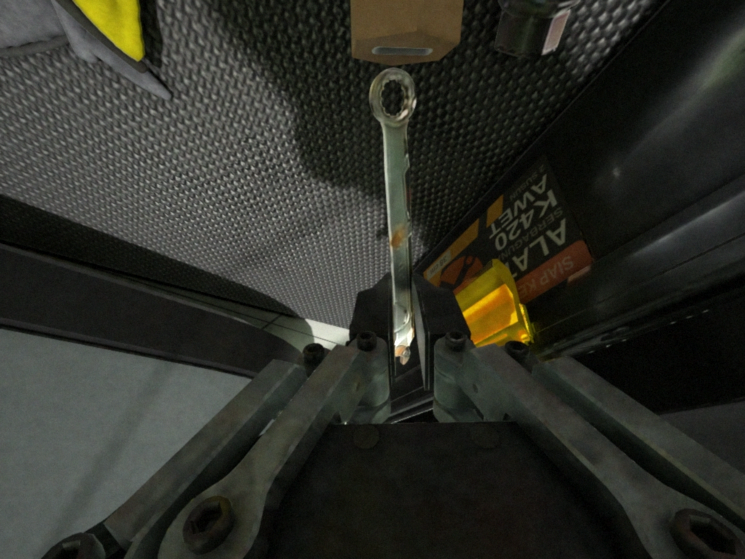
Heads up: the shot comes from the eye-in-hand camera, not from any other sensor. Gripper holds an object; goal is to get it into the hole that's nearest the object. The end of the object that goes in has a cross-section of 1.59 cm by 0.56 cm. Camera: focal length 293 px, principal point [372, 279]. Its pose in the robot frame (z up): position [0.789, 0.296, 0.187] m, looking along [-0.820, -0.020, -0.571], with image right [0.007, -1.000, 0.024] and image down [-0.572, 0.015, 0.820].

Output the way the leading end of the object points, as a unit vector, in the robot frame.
[0.91, 0.07, -0.41]
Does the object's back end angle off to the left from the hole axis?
No
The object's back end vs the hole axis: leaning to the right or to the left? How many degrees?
3.3° right
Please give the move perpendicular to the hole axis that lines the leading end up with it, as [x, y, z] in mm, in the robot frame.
[0.3, -2.9, 0.4]
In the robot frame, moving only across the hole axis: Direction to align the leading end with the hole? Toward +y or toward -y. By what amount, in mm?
2.9 mm -y
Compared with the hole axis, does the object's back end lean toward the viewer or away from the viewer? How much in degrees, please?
7.2° away
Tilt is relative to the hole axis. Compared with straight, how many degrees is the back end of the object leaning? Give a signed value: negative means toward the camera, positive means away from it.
+7.2°
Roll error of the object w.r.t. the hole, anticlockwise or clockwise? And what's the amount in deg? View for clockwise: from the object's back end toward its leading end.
20.6° clockwise
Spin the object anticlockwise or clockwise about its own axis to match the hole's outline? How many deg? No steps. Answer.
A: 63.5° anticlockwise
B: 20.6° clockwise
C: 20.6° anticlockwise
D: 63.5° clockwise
C
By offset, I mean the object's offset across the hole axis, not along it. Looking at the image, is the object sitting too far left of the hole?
Yes
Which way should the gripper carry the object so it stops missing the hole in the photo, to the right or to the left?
It should carry it to the right.
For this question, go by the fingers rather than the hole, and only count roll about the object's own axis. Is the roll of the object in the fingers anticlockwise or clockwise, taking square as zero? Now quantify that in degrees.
30.6° clockwise
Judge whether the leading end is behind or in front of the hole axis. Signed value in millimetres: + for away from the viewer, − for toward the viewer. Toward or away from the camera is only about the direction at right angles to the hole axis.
0.2
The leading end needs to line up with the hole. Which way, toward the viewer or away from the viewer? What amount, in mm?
0.2 mm toward
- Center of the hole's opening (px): [402, 51]
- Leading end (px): [392, 68]
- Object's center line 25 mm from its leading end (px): [394, 154]
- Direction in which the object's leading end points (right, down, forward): [-0.07, -0.86, -0.51]
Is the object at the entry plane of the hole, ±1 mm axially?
No
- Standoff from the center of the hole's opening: 4.1 mm
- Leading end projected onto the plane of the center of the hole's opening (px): [392, 51]
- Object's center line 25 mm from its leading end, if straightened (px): [390, 155]
